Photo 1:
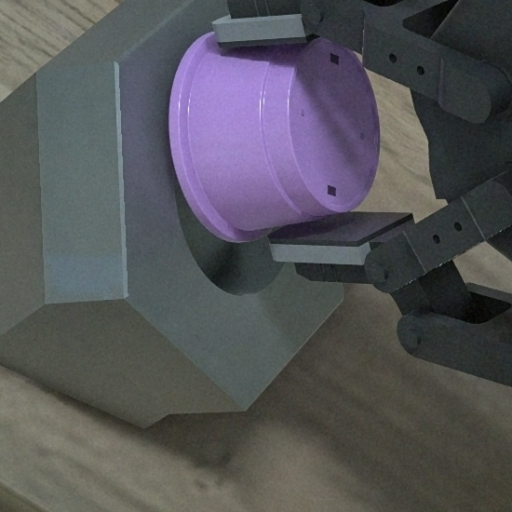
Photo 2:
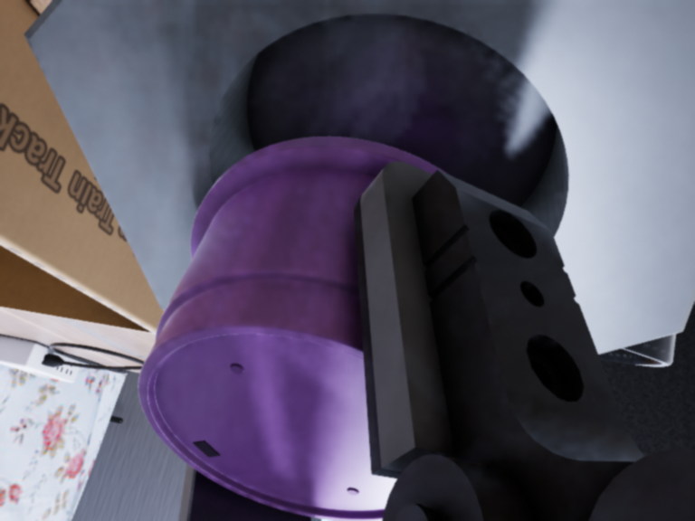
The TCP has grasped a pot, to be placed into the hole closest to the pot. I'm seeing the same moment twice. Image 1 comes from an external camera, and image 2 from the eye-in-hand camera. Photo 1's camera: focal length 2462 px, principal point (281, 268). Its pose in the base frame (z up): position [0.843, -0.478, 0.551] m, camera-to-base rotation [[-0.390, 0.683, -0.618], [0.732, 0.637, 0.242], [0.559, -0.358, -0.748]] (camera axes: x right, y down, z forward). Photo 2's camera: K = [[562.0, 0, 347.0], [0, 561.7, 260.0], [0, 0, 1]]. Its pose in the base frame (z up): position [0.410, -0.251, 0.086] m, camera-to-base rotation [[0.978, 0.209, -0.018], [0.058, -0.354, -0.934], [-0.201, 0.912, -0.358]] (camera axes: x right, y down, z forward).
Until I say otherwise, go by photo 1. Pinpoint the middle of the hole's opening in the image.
(237, 187)
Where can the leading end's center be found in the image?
(229, 136)
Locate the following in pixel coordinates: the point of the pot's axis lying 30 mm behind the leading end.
(322, 125)
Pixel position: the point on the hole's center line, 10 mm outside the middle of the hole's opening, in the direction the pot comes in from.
(267, 185)
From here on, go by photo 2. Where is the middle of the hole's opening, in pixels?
(379, 197)
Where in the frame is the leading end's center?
(347, 277)
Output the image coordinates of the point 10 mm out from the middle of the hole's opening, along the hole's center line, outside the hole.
(370, 233)
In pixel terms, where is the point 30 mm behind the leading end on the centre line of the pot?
(306, 416)
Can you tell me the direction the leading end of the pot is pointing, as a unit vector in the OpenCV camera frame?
[0.20, -0.65, 0.73]
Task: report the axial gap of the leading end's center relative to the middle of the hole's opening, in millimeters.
4.4 mm
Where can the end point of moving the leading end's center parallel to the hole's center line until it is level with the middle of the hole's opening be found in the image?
(352, 261)
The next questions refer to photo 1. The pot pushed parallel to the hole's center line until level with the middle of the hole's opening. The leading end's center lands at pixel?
(216, 138)
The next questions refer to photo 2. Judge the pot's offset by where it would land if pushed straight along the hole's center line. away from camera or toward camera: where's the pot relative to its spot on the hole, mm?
away from camera, 16.2 mm
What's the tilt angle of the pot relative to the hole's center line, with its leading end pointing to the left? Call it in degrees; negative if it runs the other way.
-1
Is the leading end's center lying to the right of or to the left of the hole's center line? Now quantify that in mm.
left, 1.9 mm
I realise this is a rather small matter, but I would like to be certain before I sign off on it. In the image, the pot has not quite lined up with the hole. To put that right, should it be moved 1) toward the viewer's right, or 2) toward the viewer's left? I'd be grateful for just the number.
1
